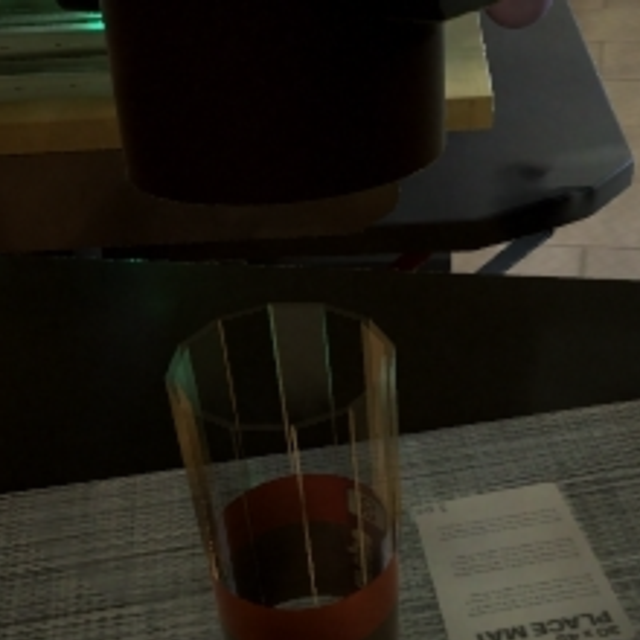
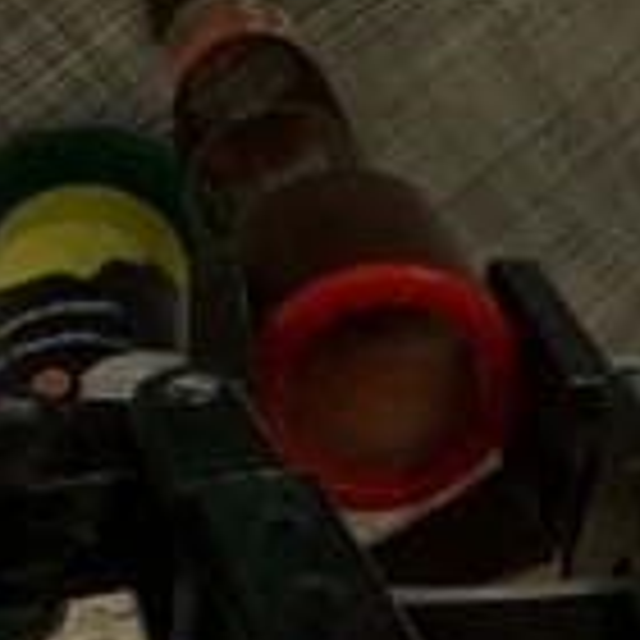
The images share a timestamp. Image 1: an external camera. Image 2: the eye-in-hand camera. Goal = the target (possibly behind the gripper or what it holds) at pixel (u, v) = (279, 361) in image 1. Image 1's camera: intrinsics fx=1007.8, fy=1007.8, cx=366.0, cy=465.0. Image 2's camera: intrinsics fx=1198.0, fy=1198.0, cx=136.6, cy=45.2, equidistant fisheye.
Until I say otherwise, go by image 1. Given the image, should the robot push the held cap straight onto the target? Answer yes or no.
No. Tilt the held cap's back end 8° to the near side, pivoting on its leading end. Move the held cap 4.2 mm left and 4.0 mm to the far side. Then push it straight on.
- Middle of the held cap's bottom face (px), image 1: x=287, y=156
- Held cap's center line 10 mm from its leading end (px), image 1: x=277, y=69
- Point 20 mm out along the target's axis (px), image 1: x=262, y=235
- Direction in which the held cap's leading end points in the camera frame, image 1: [0.07, 0.84, 0.53]
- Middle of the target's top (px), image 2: x=275, y=185
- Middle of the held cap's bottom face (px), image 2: x=340, y=282
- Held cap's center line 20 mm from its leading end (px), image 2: x=357, y=342
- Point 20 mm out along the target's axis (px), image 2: x=292, y=240
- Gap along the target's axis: 32.0 mm
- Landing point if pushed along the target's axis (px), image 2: x=307, y=188
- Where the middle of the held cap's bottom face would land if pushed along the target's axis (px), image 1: x=311, y=373

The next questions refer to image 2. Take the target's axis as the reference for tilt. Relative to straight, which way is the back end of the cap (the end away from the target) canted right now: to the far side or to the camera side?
Camera side

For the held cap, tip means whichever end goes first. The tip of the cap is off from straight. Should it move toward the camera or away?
toward
